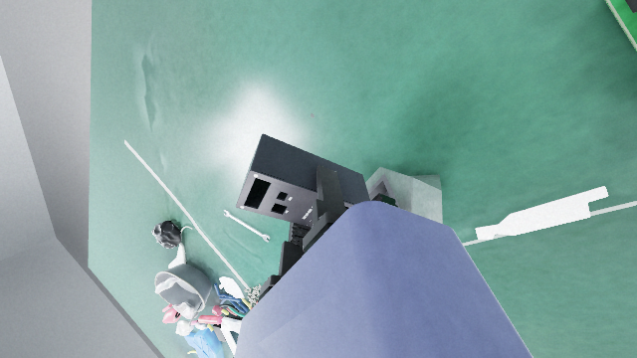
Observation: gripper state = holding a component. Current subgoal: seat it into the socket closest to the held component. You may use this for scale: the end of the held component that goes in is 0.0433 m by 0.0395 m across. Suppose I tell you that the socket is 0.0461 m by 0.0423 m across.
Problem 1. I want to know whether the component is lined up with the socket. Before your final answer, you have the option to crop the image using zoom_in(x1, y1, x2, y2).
zoom_in(210, 50, 480, 320)
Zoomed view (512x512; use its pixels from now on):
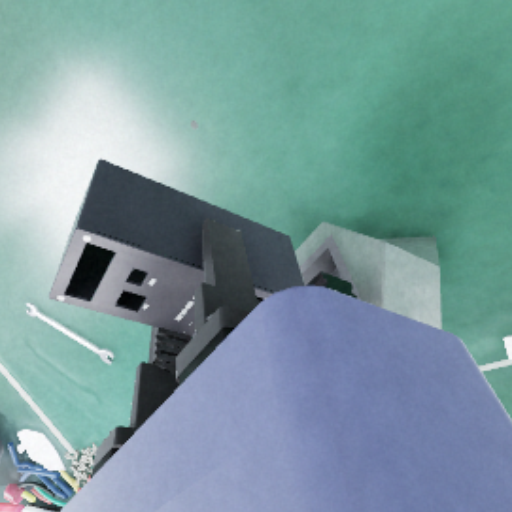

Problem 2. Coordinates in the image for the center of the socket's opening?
(313, 305)

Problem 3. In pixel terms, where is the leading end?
(275, 294)

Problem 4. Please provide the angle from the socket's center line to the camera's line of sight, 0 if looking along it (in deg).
52 degrees

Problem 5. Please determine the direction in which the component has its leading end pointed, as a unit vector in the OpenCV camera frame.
[0.88, 0.32, 0.35]

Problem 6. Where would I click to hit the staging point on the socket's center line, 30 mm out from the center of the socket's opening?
(264, 288)

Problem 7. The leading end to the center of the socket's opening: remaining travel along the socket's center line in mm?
24.7 mm

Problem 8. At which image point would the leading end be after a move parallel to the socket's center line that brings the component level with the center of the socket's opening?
(316, 308)

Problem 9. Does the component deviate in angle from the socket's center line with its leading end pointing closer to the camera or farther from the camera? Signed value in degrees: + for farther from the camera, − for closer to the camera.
0

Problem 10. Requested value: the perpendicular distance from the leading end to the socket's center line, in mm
2.6 mm
